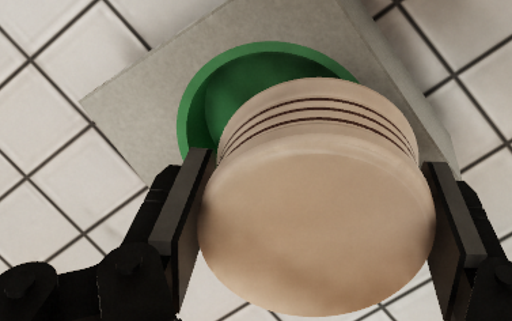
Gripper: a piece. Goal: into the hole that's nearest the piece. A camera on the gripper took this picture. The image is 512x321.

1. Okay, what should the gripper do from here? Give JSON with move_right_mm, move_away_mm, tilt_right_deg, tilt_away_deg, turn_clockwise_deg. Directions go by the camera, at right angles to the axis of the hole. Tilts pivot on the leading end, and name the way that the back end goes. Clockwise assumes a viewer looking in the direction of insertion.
{"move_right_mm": -15.6, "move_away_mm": 5.1, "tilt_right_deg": -9, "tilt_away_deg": -6, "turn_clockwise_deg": 0}
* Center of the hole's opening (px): [277, 140]
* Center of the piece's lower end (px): [318, 162]
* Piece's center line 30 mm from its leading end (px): [317, 239]
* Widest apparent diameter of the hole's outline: 187 px
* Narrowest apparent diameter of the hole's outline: 164 px
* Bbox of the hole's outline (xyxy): [186, 51, 371, 220]
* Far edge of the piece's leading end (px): [292, 233]
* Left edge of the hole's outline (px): [188, 111]
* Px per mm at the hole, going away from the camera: 2.5
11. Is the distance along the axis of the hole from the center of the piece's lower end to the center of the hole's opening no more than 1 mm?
No
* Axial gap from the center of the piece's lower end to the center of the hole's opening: 13.1 mm
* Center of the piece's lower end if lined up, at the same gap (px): [268, 160]
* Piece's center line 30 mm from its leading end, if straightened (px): [303, 226]
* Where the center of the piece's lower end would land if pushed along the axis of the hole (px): [323, 141]
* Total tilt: 11 degrees
